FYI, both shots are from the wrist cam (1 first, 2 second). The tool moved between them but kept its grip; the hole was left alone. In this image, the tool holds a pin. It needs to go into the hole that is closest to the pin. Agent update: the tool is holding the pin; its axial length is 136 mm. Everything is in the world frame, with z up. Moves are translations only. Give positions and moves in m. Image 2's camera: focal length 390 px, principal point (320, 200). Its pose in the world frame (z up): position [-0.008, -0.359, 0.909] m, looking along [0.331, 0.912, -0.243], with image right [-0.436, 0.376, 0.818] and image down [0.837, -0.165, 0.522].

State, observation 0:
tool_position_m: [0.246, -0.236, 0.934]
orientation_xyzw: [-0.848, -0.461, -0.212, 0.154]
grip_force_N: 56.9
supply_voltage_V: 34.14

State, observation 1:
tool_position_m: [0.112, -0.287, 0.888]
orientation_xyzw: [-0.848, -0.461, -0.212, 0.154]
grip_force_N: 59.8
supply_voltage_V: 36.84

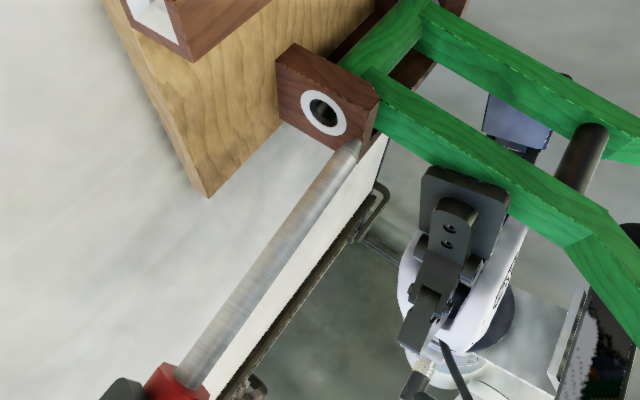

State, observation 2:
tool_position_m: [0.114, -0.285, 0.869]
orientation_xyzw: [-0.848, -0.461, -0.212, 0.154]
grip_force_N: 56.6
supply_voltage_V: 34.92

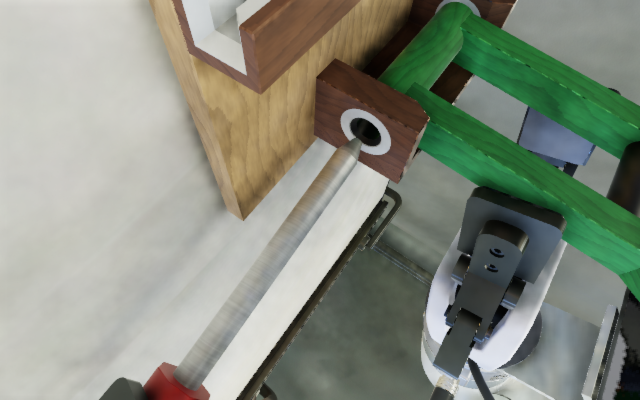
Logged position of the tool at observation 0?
[0.246, -0.236, 0.934]

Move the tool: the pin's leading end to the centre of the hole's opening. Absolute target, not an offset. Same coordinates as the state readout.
[0.110, -0.285, 0.870]
